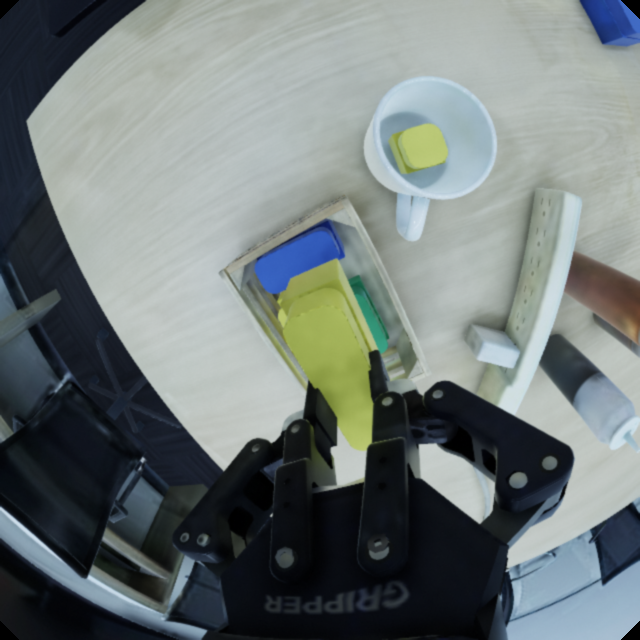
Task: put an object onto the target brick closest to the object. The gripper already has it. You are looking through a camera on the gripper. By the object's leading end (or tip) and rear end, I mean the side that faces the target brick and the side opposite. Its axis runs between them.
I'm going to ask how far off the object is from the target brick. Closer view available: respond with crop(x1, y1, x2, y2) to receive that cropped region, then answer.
crop(150, 170, 440, 460)
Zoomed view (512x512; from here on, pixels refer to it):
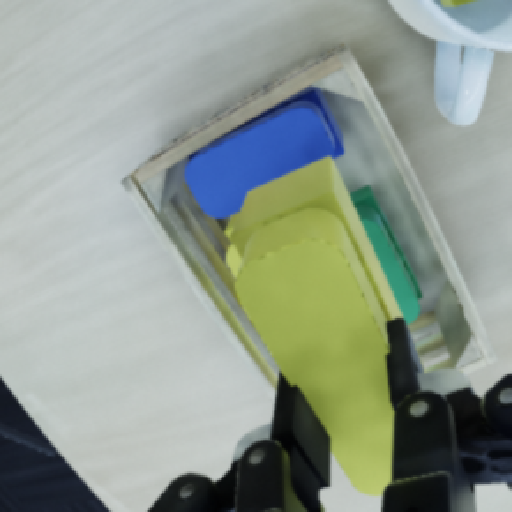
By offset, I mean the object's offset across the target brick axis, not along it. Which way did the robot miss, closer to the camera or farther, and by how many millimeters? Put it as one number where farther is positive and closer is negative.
-24.2 mm
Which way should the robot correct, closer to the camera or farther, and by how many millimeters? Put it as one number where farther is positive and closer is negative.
+24.2 mm
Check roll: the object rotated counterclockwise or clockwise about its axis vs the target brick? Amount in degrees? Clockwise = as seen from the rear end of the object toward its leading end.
clockwise, 4°
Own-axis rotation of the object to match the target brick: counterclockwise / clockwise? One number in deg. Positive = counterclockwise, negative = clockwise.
4
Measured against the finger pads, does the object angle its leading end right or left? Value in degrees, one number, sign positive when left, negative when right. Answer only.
1
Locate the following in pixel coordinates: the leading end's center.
(344, 288)
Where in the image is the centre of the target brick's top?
(374, 280)
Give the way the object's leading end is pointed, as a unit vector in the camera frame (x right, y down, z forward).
[0.04, -0.44, 0.90]
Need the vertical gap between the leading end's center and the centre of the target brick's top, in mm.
51.6 mm
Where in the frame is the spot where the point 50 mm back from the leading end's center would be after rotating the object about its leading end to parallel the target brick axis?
(346, 370)
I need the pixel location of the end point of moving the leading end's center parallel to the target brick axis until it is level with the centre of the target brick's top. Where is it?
(342, 235)
